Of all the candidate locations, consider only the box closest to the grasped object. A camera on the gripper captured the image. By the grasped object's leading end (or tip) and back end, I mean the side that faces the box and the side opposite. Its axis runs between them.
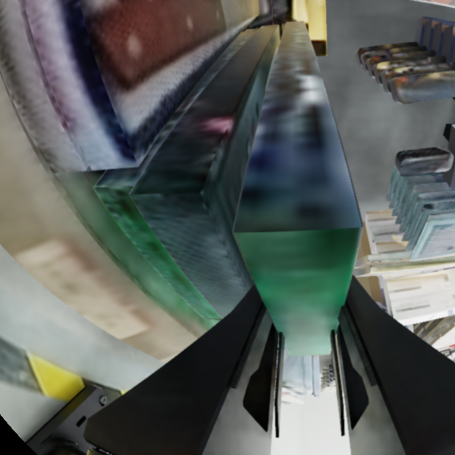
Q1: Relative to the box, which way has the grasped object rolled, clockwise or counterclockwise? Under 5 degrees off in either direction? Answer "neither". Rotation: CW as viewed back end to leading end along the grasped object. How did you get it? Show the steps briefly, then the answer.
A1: Across its leading end, its midline runs from (278, 43) to (290, 176)
Matched to the box, that would run from (278, 43) to (290, 176)
So it's rolled about 0°
Answer: neither

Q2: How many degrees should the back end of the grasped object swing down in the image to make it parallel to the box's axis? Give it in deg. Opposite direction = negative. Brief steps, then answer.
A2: Leading end at (285, 118)
20 mm back along its center line: (312, 116)
If it were straight, that would be at (312, 117)
The difference has a component of 0.2 px up in the image
At about 1.34 px/mm, that's 0.2 / 1.34 = 0.1 mm
Its back end leans asin(0.1 / 20) = 0° that way
Answer: 0

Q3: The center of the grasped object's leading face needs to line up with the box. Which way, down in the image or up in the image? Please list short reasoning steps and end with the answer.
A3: Leading end at (285, 118), box at (273, 115)
Gap along the axis ≈ 10.2 mm
Pushed straight on, it lands at (271, 118)
Its miss has a component of 3.7 px down in the image
Scale that way ≈ 1.28 px/mm
Offset = 3.7 / 1.28 = 2.9 mm
Answer: Up

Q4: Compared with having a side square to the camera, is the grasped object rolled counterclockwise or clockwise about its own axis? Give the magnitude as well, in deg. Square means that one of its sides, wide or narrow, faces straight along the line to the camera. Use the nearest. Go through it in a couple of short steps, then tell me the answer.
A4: Across its leading end, its midline runs from (278, 43) to (290, 176)
Square to the camera, that would run from (281, 45) to (289, 191)
So it's rolled about 26° counterclockwise
Answer: Counterclockwise, 26 degrees

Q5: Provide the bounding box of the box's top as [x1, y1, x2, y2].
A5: [203, 23, 284, 339]

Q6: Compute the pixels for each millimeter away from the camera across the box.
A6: 0.1
